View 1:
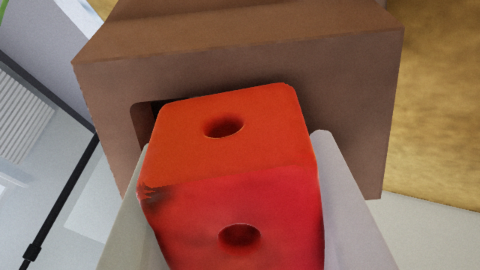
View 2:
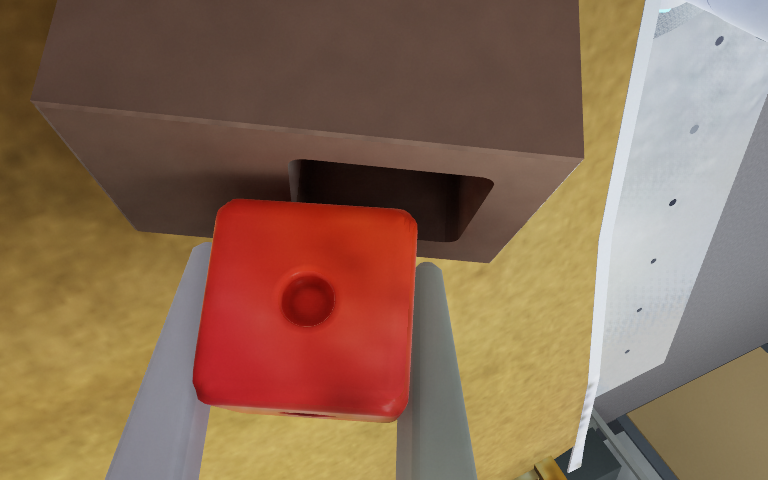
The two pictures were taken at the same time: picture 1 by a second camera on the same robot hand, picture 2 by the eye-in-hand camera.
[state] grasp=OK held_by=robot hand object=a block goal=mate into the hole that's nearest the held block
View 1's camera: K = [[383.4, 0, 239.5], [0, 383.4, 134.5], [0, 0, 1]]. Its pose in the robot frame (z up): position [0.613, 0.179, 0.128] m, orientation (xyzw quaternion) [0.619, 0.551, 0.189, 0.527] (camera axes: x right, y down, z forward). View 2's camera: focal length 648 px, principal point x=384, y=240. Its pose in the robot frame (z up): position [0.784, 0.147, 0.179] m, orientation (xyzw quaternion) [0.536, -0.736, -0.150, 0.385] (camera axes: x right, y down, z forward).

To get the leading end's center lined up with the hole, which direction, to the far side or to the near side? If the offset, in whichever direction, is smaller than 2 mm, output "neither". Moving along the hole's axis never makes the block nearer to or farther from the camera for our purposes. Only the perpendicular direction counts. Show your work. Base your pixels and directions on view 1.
View 1: leading end at x=237, y=143, hole at x=202, y=149
View 2: leading end at x=325, y=230, hole at x=383, y=206
Let g be the gap along the axis, d the offset away from view 1's camera, and s the offset to the right in view 1
s ≈ 9.6 mm
In view 1 it looks -2.6 mm out along the axis: 0.59 g + 0.8 d - 0.06 s = -2.6
In view 2 it looks 5.3 mm out along the axis: 0.93 g - 0.36 d - 0.09 s = 5.3
Solving: g = 4.4 mm, d = -5.8 mm
Final answer: Far side
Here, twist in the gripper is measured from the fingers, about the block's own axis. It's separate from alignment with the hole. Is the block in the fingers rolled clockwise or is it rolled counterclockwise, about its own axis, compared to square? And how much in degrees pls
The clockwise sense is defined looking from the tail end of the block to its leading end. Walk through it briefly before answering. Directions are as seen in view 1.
Across its leading end, its midline runs from x=177, y=153 to x=298, y=133
Square in the fingers, that would run from x=176, y=148 to x=298, y=139
So it's rolled about 7° counterclockwise
Final answer: Counterclockwise, 7°
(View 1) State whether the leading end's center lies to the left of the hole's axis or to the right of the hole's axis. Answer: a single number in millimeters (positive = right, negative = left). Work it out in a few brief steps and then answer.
Leading end at x=237, y=143, hole at x=202, y=149
Gap along the axis ≈ 4.4 mm
Pushed straight in, it lands at x=236, y=134
Its miss has a component of 34.1 px right
Scale that way ≈ 3.55 px/mm
Offset = 34.1 / 3.55 = 9.6 mm
Final answer: 9.6
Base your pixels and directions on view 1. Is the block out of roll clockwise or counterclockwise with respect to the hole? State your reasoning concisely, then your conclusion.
Across its leading end, its midline runs from x=177, y=153 to x=298, y=133
Matched to the hole, that would run from x=176, y=149 to x=298, y=137
So it's rolled about 5° counterclockwise
Final answer: Counterclockwise
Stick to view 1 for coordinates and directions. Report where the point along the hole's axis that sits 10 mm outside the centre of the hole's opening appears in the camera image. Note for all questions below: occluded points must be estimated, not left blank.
x=199, y=172
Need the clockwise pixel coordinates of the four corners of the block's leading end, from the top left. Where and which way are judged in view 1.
x=159, y=101, x=290, y=77, x=304, y=180, x=193, y=197
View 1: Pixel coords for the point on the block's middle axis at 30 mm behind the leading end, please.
x=239, y=227
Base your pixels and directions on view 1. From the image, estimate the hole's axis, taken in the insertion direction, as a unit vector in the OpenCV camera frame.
[-0.02, -0.56, 0.83]
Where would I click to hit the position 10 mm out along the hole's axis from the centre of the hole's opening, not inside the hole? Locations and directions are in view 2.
x=380, y=257
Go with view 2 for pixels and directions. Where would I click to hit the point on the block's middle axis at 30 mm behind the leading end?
x=309, y=392
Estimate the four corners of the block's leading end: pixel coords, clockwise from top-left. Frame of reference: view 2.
x=218, y=192, x=417, y=205, x=408, y=260, x=254, y=250
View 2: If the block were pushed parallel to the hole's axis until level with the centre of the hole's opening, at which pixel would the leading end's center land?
x=327, y=209
